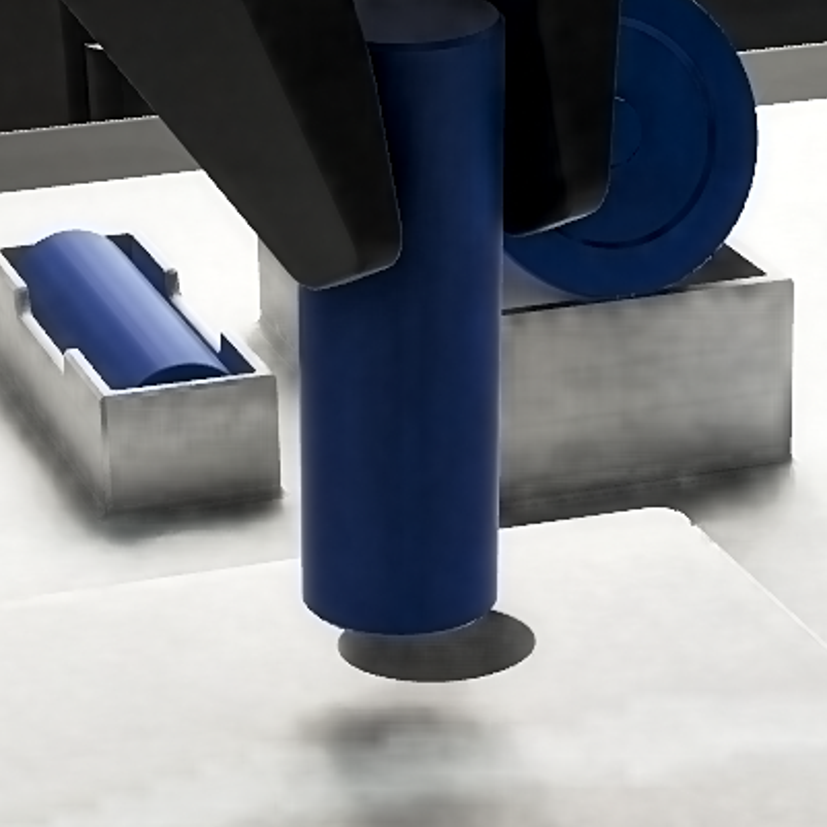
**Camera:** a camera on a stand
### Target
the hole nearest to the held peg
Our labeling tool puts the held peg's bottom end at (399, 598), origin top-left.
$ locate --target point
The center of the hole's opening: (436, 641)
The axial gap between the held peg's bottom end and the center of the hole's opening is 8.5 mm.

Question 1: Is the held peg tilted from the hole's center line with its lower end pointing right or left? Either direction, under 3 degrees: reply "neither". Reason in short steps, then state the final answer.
Lower end at (399, 598)
30 mm back along its center line: (399, 251)
If it were straight, that would be at (389, 245)
The difference has a component of 10.0 px right
At about 12.71 px/mm, that's 10.0 / 12.71 = 0.8 mm
Its back end leans asin(0.8 / 30) = 2° that way, so its lower end points left
Answer: neither
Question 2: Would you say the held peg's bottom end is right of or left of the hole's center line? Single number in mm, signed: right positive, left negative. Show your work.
Lower end at (399, 598), hole at (436, 641)
Gap along the axis ≈ 8.5 mm
Pushed straight in, it lands at (402, 693)
Its miss has a component of 35.0 px left
Scale that way ≈ 11.86 px/mm
Offset = 35.0 / 11.86 = 3.0 mm
Answer: -3.0
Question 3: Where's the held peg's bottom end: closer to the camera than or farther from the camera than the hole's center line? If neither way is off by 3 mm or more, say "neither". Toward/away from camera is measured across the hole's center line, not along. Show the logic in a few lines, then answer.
Lower end at (399, 598), hole at (436, 641)
Gap along the axis ≈ 8.5 mm
Pushed straight in, it lands at (402, 693)
Its miss has a component of 51.5 px closer to the camera
Scale that way ≈ 4.7 px/mm
Offset = 51.5 / 4.7 = 11.0 mm
Answer: Closer
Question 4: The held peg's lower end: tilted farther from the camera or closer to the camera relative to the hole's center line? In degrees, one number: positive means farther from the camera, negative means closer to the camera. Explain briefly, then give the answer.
Lower end at (399, 598)
30 mm back along its center line: (399, 251)
If it were straight, that would be at (389, 245)
The difference has a component of 5.0 px closer to the camera
At about 3.84 px/mm, that's 5.0 / 3.84 = 1.3 mm
Its back end leans asin(1.3 / 30) = 2° that way, so its lower end points farther from the camera
Answer: 2
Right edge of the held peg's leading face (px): (497, 598)
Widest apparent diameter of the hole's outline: 196 px
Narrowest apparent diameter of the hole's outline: 76 px
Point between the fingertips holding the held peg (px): (463, 250)
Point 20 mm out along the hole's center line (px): (430, 420)
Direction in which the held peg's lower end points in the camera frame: [-0.01, 0.88, 0.48]
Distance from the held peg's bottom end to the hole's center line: 11.3 mm
